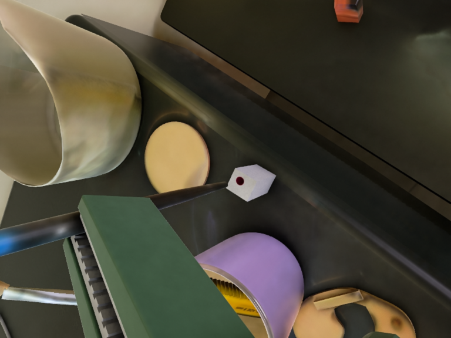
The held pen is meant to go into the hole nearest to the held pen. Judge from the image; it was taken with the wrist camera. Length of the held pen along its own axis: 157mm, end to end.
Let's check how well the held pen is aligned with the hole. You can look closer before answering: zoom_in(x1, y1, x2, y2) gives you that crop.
zoom_in(190, 140, 290, 240)
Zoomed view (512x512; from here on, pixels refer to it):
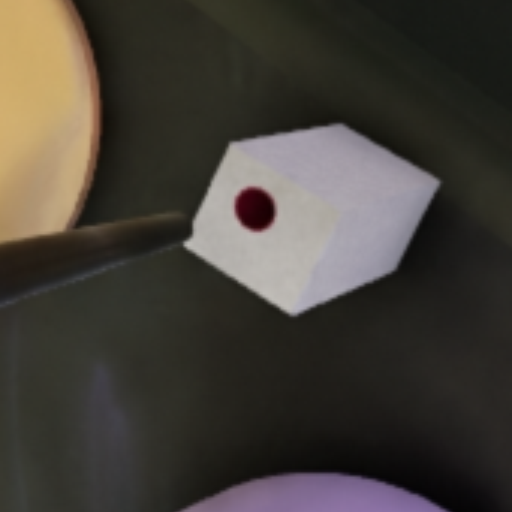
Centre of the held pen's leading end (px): [182, 226]
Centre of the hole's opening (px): [255, 209]
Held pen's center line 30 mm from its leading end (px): [47, 261]
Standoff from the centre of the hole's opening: 33.6 mm
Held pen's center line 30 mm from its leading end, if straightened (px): [46, 262]
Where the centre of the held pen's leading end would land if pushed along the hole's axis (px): [293, 197]
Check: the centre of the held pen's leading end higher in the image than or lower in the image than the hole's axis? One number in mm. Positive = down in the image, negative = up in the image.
-0.3
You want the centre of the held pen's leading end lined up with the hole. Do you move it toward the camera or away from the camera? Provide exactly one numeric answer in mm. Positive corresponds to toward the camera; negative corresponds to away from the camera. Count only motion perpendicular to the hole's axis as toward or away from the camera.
-6.4
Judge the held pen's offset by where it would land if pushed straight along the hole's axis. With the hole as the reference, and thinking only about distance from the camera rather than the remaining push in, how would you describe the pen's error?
Closer to the camera than the target
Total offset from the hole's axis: 6.4 mm
